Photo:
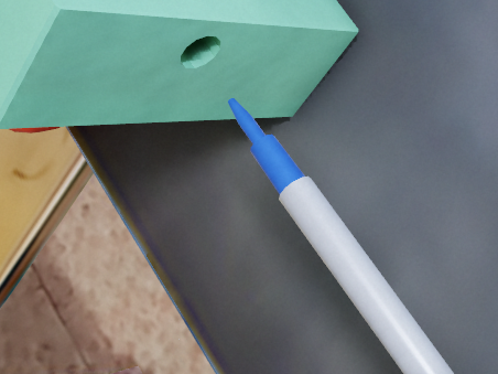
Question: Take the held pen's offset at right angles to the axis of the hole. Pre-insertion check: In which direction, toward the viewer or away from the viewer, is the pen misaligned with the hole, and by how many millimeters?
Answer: Toward the viewer, 1 mm

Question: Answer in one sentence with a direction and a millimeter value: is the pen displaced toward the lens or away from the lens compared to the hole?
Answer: It is displaced 1 mm toward the lens.

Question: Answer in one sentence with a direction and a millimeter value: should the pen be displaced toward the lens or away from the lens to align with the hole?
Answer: It should be displaced 1 mm away from the lens.
